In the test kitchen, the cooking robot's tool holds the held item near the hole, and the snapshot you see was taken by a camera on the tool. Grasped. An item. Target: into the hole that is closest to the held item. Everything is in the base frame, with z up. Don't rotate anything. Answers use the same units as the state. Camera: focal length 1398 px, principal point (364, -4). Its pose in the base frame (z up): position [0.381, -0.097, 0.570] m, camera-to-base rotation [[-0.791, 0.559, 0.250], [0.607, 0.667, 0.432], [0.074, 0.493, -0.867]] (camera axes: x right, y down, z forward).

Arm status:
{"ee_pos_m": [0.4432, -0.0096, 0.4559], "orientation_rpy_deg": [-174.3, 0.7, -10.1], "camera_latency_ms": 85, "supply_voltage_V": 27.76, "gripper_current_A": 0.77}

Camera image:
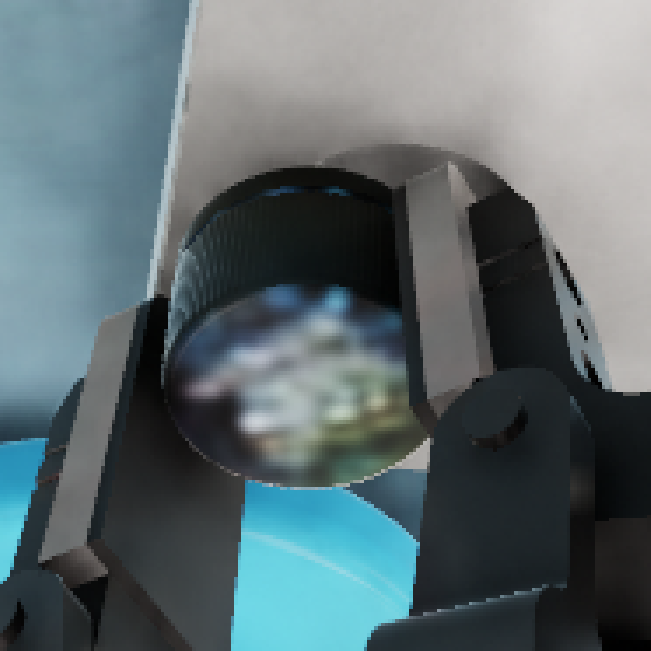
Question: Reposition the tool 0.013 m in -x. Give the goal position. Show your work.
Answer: Now at [0.4432, -0.0096, 0.4559]
Move by [-0.0130, 0.0000, 0.0000]
x: 0.4432 - 0.0130 = 0.4302
y: -0.0096 + 0.0000 = -0.0096
z: 0.4559 + 0.0000 = 0.4559
So: [0.4302, -0.0096, 0.4559]
